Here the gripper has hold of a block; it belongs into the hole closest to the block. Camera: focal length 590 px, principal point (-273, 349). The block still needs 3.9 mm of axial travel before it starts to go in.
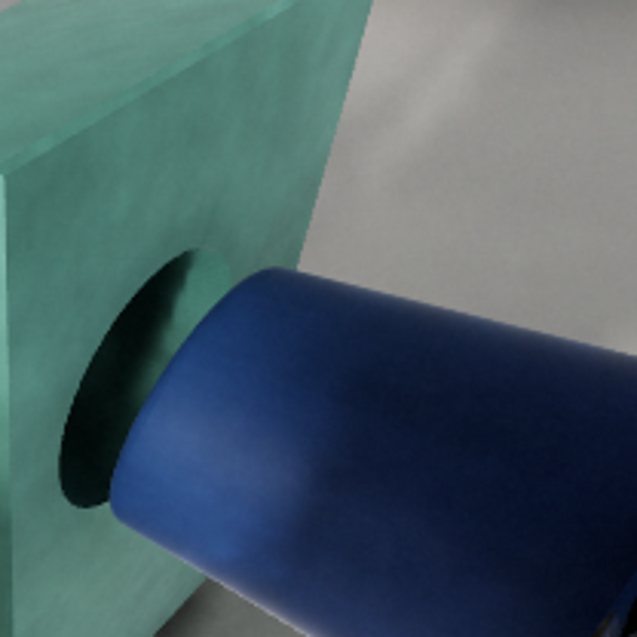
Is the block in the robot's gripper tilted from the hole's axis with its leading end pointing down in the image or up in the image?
up
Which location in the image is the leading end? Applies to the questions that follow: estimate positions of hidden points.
(192, 399)
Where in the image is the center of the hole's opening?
(149, 386)
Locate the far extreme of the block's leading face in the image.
(222, 411)
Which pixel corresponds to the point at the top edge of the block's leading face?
(275, 267)
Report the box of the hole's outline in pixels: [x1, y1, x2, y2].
[58, 247, 230, 507]
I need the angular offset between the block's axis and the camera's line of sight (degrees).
78 degrees
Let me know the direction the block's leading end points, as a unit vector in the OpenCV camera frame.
[-0.54, -0.41, 0.73]
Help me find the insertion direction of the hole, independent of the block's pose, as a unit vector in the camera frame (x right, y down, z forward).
[-0.51, -0.36, 0.78]
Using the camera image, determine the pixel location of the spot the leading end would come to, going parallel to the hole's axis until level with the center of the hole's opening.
(151, 384)
